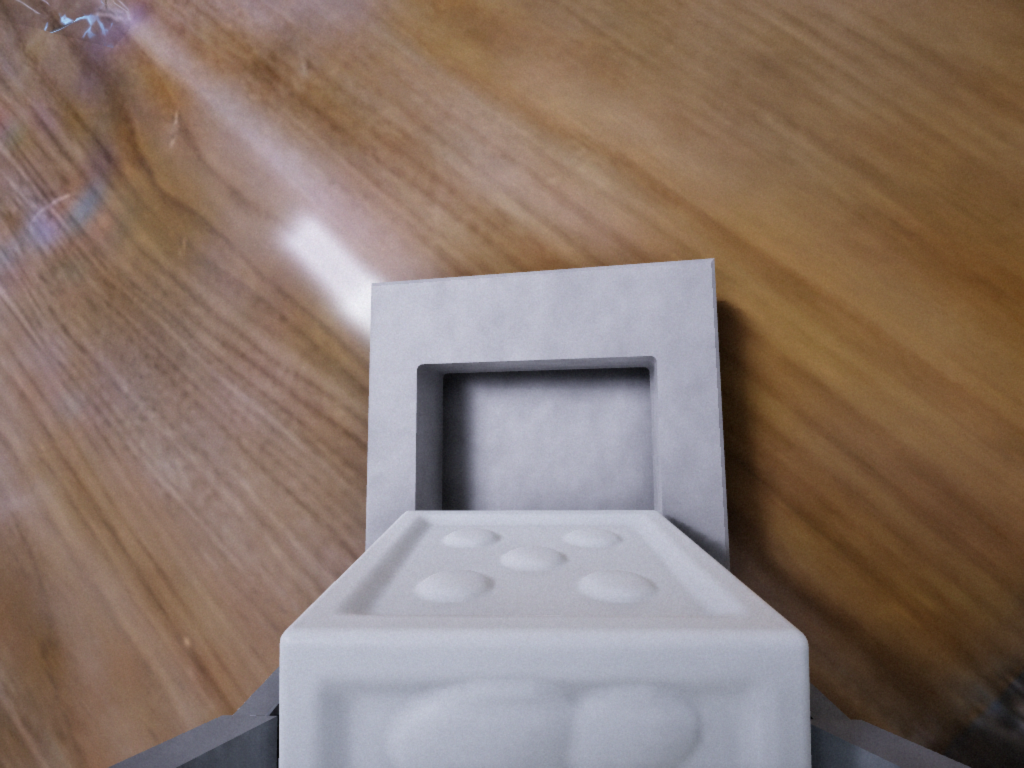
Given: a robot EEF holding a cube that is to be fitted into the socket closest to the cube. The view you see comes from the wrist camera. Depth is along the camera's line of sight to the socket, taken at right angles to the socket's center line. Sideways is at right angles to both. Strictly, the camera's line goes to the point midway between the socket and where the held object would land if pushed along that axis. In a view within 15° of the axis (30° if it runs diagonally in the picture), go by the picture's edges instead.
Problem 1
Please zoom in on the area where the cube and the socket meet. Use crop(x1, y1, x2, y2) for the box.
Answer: crop(130, 160, 720, 750)
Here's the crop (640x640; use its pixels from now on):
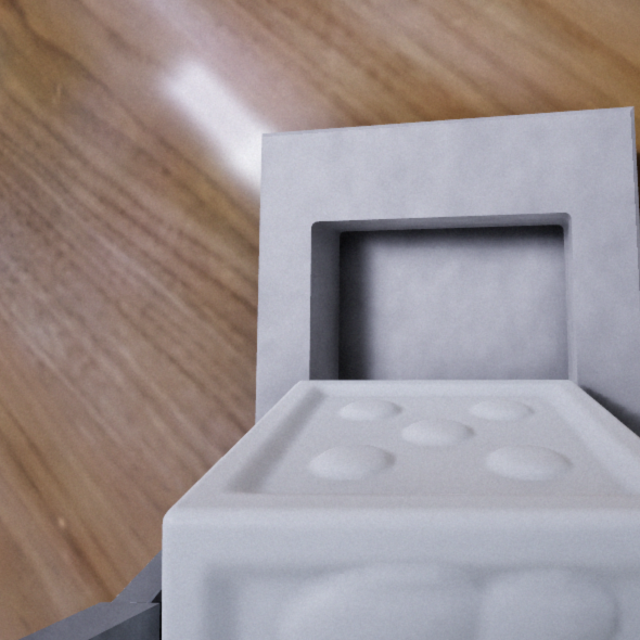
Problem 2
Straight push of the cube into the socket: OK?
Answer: Not yet. Swing the cube's rear end 11° left, pivoting on its leading end. Shift the cube 17 mm left and 26 mm towards the camera. Then slide it straight in.
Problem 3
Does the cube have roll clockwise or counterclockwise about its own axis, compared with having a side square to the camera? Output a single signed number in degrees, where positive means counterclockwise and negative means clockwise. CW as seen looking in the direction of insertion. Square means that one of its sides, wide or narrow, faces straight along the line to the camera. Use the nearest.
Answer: -2
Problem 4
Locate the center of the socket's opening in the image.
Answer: (436, 350)
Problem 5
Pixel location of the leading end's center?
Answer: (435, 519)
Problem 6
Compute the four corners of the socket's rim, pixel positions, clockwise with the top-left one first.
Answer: (311, 221), (571, 212), (582, 500), (308, 482)
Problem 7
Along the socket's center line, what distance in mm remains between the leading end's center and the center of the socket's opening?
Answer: Unclear when looking along the axis: about 0 to 10 mm. A look from the side would help.
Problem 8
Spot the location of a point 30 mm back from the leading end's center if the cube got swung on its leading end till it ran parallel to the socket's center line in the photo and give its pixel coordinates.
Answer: (401, 611)
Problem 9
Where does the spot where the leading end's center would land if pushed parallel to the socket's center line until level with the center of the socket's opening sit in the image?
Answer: (441, 504)
